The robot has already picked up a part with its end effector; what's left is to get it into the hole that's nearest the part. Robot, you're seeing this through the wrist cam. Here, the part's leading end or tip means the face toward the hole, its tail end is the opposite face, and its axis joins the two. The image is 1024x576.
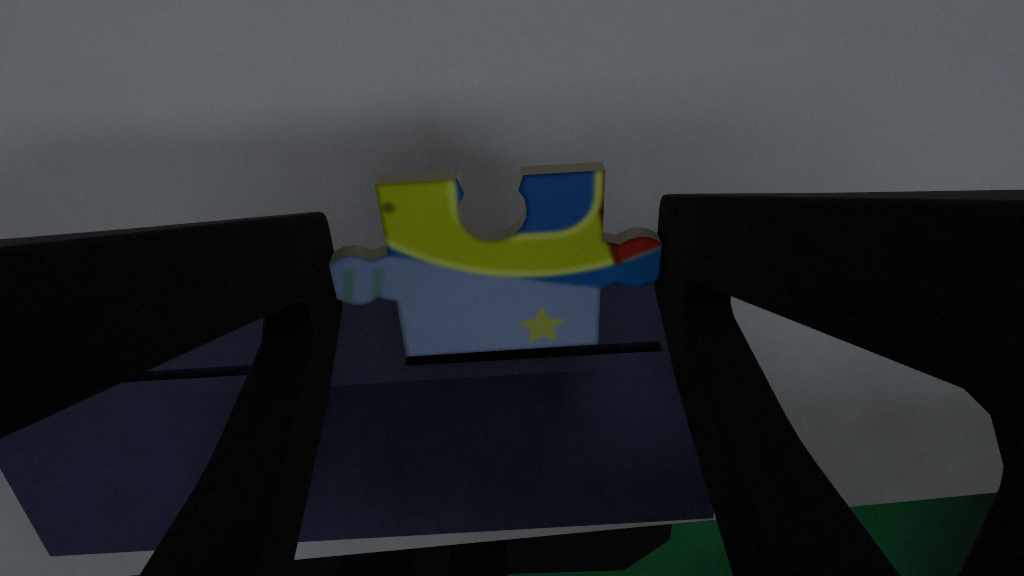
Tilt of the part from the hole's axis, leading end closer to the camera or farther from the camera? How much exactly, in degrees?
Farther, 7°
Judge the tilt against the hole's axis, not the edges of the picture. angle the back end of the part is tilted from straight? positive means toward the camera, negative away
+7°
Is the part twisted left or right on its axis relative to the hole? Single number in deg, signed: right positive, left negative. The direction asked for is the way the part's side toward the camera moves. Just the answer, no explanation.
1
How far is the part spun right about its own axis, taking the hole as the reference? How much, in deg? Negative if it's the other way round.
1
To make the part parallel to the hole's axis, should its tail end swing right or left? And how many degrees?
0°
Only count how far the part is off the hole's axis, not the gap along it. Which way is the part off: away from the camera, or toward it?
toward
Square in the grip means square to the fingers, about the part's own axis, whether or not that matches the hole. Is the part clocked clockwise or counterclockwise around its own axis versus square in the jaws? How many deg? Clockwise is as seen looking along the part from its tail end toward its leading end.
Counterclockwise, 1°
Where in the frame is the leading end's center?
(502, 344)
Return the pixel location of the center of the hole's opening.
(533, 353)
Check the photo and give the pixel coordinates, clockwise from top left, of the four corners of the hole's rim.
(406, 355), (658, 341), (663, 350), (404, 366)
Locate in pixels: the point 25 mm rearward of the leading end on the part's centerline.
(491, 197)
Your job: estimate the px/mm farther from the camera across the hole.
3.0
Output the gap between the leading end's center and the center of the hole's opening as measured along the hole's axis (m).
0.0147 m
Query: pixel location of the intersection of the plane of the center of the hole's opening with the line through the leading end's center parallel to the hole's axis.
(507, 420)
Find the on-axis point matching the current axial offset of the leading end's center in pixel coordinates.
(529, 284)
